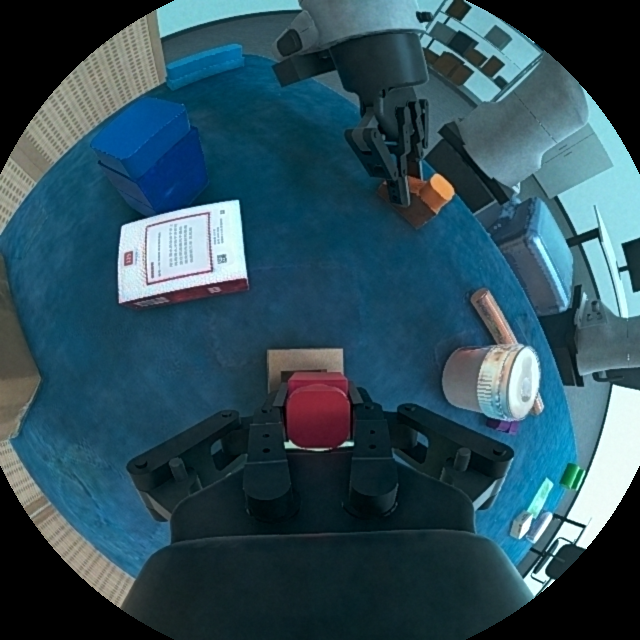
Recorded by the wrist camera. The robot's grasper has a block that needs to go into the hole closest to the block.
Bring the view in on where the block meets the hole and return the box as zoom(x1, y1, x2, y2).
zoom(230, 310, 390, 470)
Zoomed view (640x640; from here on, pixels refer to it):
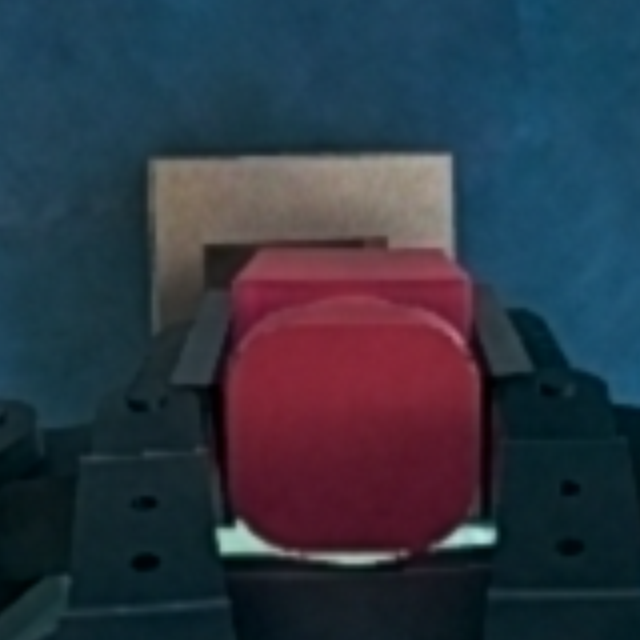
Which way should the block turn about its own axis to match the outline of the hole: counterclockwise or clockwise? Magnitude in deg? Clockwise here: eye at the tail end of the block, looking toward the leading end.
Counterclockwise, 1 deg
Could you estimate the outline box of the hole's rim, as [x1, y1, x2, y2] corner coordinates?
[202, 236, 392, 427]
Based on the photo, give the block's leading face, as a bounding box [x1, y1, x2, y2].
[258, 247, 444, 426]
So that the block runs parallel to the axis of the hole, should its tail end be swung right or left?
Right
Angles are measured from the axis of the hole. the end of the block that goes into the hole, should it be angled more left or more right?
left
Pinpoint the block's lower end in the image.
(351, 339)
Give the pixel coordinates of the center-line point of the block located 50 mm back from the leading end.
(352, 421)
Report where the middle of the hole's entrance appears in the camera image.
(299, 333)
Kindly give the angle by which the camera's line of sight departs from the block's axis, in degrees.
12 deg
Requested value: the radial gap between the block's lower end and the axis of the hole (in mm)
8 mm
